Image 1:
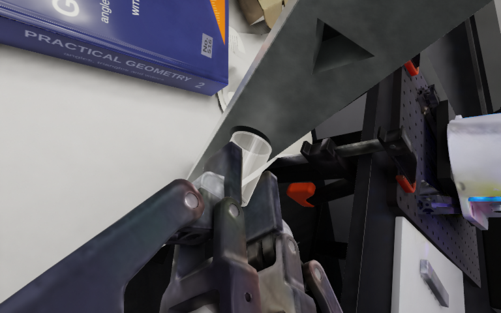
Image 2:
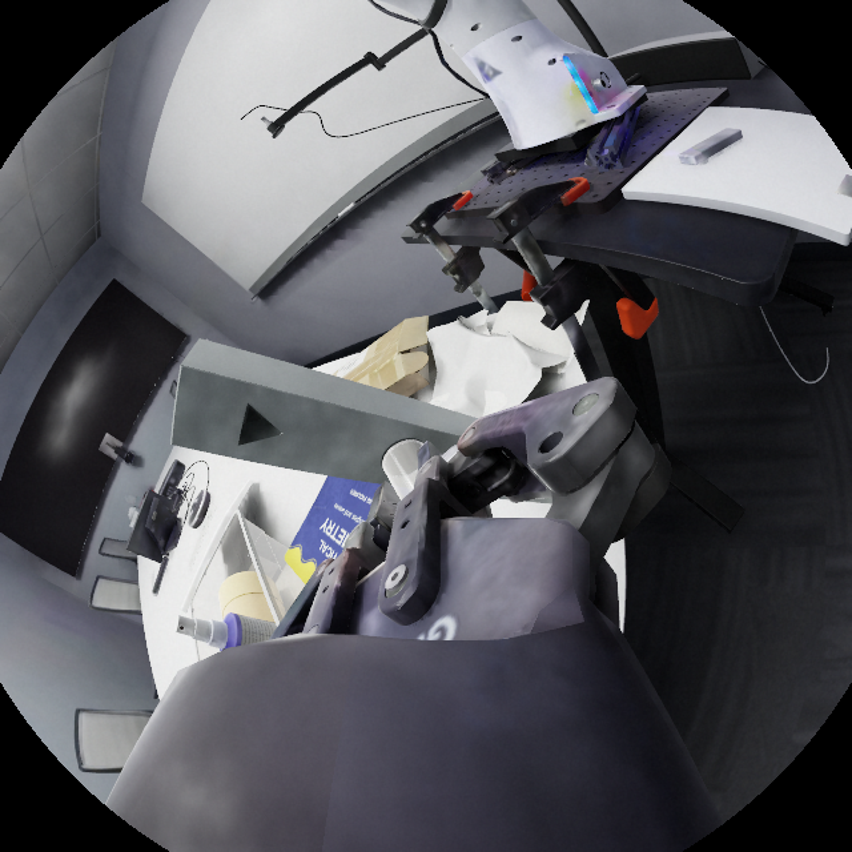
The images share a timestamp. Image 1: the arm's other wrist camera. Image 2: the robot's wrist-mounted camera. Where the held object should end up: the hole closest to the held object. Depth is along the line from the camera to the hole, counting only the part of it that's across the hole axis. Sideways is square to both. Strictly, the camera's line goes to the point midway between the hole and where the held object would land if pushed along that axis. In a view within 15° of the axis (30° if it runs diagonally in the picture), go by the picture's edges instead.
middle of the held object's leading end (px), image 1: (251, 143)
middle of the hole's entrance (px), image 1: (249, 139)
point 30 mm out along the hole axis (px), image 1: (231, 185)
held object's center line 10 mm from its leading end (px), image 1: (245, 158)
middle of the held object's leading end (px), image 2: (405, 459)
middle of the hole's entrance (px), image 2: (404, 458)
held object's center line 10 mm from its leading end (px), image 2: (412, 471)
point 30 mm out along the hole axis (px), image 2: (426, 497)
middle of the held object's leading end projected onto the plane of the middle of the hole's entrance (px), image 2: (403, 455)
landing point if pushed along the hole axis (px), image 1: (253, 139)

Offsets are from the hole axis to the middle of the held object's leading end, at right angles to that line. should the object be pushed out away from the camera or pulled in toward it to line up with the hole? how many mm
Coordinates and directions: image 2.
pushed out away from the camera, 2.4 mm

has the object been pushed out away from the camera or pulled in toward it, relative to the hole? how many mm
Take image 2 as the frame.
pulled in toward the camera, 2.4 mm

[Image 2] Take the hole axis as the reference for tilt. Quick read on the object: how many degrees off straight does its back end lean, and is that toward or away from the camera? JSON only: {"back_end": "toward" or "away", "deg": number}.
{"back_end": "away", "deg": 4}

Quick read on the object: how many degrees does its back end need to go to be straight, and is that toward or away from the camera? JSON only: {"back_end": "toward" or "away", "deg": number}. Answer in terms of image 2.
{"back_end": "toward", "deg": 4}
